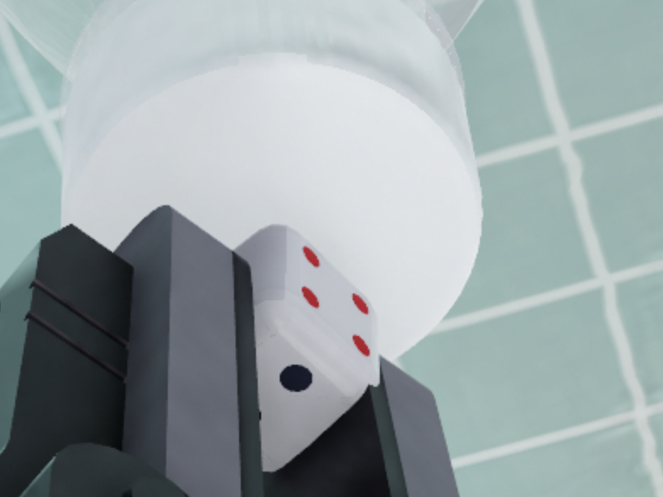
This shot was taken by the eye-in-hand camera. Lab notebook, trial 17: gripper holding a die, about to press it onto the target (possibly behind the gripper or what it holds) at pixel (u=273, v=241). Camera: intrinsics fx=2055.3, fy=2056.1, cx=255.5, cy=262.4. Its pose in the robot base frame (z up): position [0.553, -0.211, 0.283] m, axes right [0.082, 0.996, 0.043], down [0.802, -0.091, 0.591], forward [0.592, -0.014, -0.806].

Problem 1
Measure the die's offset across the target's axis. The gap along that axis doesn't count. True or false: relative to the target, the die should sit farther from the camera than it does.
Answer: False
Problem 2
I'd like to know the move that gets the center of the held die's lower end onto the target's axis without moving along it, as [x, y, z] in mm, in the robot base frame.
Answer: [-2.3, 0.3, 0.0]
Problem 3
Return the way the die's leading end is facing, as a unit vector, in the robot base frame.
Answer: [0.08, 0.07, -0.99]
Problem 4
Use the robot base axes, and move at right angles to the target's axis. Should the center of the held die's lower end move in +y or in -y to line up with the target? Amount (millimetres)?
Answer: 0 mm
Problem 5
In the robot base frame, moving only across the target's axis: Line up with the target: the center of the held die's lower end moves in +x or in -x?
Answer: -x
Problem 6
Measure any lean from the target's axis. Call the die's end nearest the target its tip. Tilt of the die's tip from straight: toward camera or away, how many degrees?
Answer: Away, 5°
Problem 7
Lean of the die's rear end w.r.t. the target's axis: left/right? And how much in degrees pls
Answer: left, 4°
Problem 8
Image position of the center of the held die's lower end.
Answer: (274, 301)
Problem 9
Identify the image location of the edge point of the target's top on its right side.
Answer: (484, 224)
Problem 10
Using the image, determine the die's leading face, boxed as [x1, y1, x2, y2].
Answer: [161, 203, 387, 393]
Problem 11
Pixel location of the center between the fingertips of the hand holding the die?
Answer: (204, 442)
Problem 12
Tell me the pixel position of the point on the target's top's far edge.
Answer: (287, 402)
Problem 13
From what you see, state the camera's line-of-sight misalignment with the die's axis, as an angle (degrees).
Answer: 33°
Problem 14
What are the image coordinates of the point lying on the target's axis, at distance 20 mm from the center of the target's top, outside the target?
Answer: (289, 427)
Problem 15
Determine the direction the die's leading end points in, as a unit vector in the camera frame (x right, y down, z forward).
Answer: [0.03, -0.53, 0.85]
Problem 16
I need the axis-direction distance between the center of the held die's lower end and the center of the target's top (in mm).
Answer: 4 mm
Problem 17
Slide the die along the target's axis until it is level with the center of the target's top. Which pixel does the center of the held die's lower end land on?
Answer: (271, 268)
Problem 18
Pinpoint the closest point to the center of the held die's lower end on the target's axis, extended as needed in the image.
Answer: (276, 275)
